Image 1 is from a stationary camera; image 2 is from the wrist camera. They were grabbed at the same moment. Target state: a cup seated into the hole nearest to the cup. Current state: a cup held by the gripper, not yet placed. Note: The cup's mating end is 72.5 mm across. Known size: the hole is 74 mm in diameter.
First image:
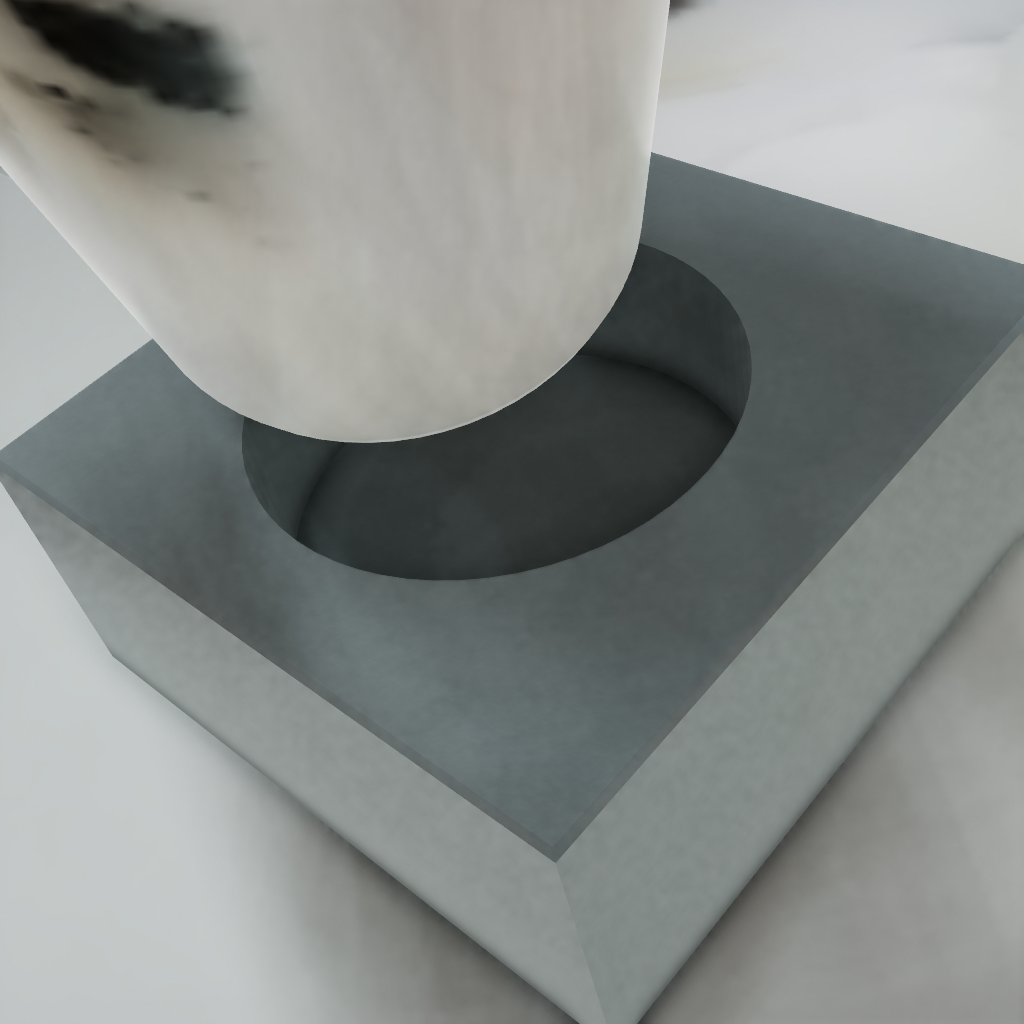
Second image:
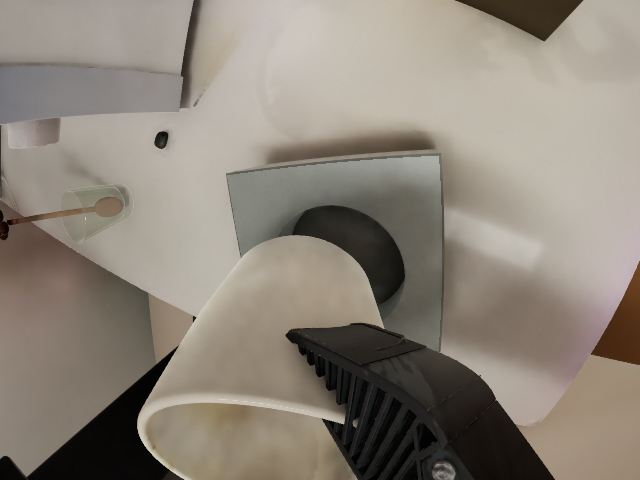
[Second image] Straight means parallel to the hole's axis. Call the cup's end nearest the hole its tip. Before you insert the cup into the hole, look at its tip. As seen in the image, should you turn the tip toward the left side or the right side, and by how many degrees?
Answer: The right side, 15 degrees
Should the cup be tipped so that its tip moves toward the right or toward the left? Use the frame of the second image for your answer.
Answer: Its tip should move toward the right.
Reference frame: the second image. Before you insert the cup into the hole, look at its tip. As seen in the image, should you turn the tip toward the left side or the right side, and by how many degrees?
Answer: The right side, 15 degrees
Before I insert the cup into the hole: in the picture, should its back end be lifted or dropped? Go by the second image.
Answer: Lifted
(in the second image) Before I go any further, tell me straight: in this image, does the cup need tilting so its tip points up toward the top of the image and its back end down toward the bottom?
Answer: No
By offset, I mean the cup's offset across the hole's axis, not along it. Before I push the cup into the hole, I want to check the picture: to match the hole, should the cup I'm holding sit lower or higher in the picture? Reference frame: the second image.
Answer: higher
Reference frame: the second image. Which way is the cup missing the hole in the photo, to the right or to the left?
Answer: It's missing it to the left.
